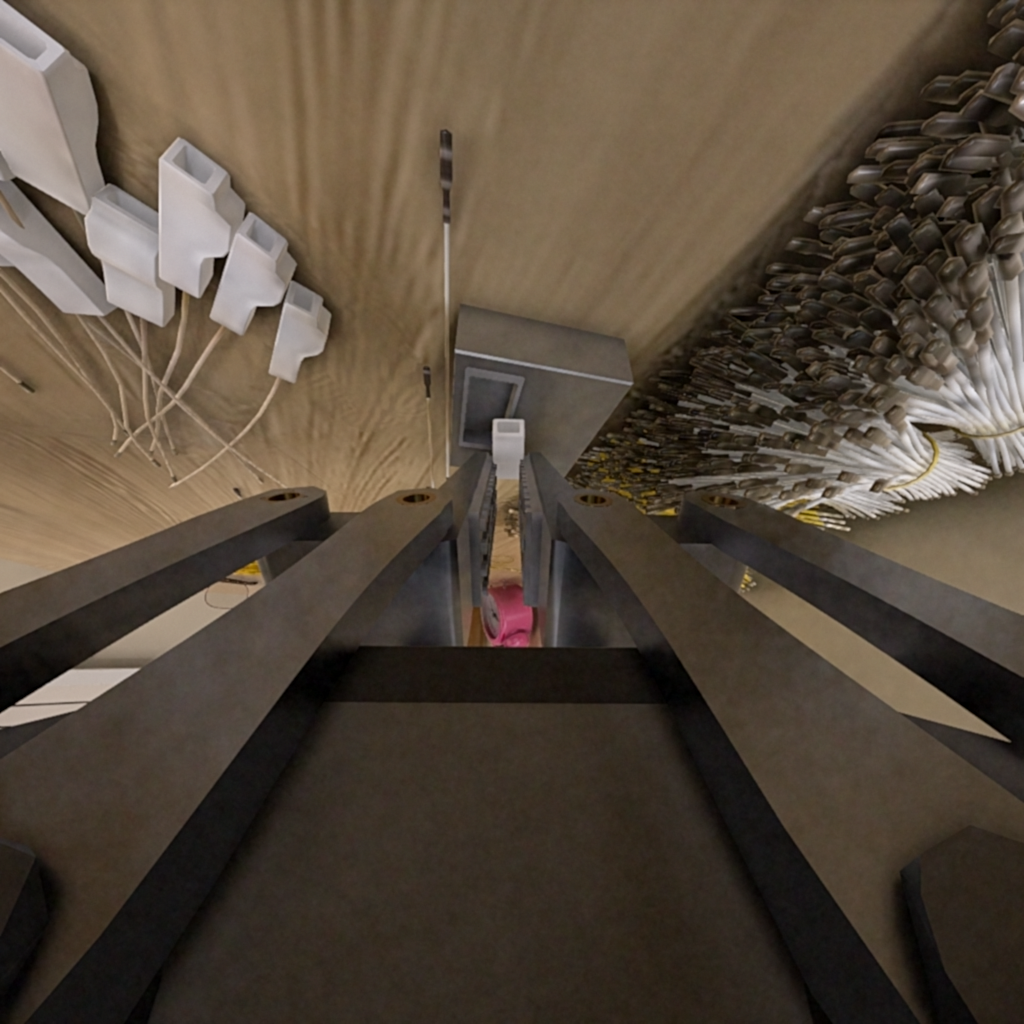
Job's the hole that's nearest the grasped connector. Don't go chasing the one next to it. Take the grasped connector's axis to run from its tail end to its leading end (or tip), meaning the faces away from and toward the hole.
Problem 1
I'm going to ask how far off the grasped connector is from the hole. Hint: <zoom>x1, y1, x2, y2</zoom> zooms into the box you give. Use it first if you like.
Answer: <zoom>400, 330, 570, 500</zoom>
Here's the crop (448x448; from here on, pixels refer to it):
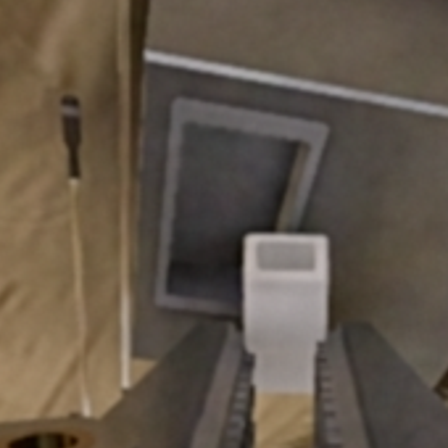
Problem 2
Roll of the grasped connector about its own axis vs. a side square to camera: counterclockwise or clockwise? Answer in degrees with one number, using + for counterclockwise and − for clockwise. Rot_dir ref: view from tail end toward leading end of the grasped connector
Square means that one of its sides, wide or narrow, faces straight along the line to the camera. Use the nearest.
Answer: 0
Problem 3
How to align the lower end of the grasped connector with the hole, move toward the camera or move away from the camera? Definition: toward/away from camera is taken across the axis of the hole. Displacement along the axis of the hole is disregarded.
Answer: toward
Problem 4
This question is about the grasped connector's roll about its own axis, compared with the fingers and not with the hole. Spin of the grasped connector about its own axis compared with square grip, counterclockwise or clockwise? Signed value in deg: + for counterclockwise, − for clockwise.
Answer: 0
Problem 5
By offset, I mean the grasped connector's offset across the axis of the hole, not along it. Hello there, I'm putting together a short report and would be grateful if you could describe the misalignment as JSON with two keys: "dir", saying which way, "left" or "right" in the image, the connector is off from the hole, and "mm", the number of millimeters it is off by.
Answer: {"dir": "right", "mm": 7.6}
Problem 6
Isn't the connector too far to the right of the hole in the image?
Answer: Yes
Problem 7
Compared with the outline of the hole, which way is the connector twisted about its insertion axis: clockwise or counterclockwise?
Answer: It's twisted counterclockwise.
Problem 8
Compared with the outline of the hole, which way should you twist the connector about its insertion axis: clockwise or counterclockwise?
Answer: Twist it clockwise.
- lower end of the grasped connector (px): (286,301)
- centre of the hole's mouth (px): (229,228)
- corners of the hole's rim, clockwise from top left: (182,120), (312,142), (263,307), (164,294)
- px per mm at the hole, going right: 8.0
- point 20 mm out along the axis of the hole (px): (222,365)
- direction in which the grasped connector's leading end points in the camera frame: [0.01, -0.91, 0.41]
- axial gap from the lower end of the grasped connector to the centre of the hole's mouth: 3.4 mm
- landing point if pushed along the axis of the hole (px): (286,280)
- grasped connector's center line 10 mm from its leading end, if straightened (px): (285,364)
